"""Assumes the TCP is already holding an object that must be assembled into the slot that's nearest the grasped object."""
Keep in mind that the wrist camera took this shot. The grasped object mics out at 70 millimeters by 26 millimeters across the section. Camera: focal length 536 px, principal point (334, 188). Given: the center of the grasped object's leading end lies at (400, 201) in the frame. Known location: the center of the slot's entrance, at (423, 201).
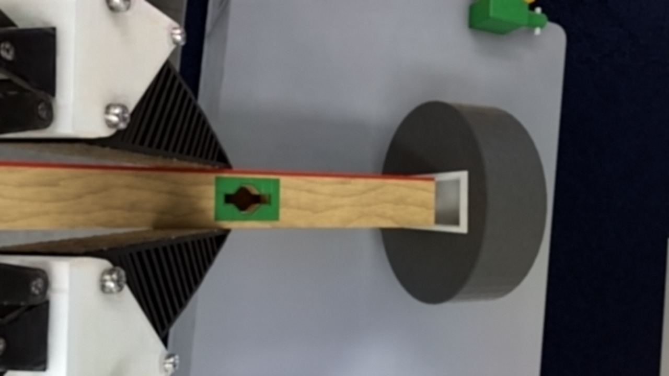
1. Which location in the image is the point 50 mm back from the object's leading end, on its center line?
(321, 200)

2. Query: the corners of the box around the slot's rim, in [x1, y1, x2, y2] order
[393, 176, 460, 227]

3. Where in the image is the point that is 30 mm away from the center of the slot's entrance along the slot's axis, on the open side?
(377, 201)

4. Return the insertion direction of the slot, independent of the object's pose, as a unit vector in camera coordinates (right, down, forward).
[0.93, 0.03, 0.38]

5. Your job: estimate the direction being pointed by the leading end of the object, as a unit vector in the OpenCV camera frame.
[0.92, 0.02, 0.40]

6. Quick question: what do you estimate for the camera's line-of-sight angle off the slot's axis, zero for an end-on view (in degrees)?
58°

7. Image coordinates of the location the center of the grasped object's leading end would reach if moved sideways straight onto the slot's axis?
(408, 201)

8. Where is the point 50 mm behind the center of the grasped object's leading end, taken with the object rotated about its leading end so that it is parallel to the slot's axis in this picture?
(321, 199)

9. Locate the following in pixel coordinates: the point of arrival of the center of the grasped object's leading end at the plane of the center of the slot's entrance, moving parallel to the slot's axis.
(415, 201)

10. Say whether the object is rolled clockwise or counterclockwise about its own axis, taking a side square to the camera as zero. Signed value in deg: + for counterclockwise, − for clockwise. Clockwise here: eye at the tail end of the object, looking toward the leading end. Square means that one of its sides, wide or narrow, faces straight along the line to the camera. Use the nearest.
0

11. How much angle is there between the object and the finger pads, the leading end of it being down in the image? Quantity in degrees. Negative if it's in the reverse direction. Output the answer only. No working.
0

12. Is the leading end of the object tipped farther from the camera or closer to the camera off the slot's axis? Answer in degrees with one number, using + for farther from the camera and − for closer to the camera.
1

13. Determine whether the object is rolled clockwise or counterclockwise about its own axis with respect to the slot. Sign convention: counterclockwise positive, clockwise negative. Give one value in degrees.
-1

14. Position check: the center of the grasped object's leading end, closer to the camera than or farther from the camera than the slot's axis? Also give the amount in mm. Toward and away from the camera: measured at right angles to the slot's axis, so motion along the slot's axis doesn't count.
Farther, 8.8 mm

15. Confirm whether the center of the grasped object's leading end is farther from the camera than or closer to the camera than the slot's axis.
Farther

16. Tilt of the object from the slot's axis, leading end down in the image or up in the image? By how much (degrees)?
0°
